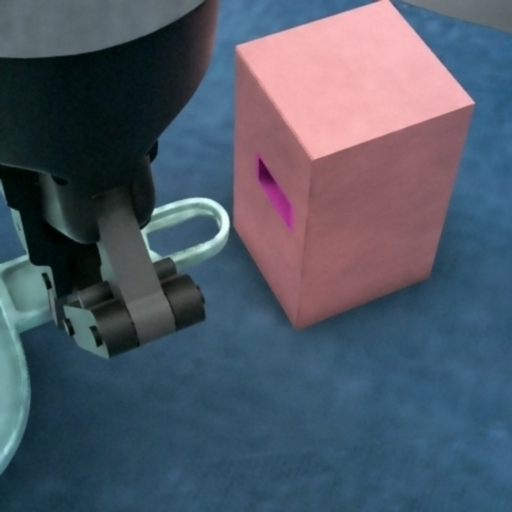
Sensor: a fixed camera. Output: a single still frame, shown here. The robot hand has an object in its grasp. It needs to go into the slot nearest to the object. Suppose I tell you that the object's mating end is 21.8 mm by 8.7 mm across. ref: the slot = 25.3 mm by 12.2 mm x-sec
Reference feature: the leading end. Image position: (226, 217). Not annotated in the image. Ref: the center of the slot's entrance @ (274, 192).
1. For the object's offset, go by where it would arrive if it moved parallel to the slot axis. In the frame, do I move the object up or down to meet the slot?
up
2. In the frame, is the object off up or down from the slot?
down
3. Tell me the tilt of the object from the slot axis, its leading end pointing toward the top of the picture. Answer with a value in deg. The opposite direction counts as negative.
1
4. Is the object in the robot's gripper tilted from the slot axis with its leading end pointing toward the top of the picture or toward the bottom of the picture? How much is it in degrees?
1° up
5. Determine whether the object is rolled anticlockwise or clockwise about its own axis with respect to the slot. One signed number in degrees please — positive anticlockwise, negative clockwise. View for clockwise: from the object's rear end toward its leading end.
-12
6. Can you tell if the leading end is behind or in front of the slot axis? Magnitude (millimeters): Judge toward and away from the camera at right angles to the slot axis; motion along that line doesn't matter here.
5.5 mm in front
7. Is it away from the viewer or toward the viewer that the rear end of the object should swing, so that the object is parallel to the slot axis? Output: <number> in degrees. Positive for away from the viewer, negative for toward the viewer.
-1
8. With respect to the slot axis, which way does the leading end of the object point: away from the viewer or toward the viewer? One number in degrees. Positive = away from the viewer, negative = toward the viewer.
-1
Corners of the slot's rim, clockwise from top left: (259, 156), (291, 206), (289, 228), (258, 179)
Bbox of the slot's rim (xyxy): [258, 156, 291, 228]
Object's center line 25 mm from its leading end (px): (159, 243)
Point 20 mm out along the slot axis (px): (222, 210)
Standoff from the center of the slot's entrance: 21.0 mm
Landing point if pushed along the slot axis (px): (281, 197)
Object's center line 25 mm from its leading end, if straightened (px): (159, 241)
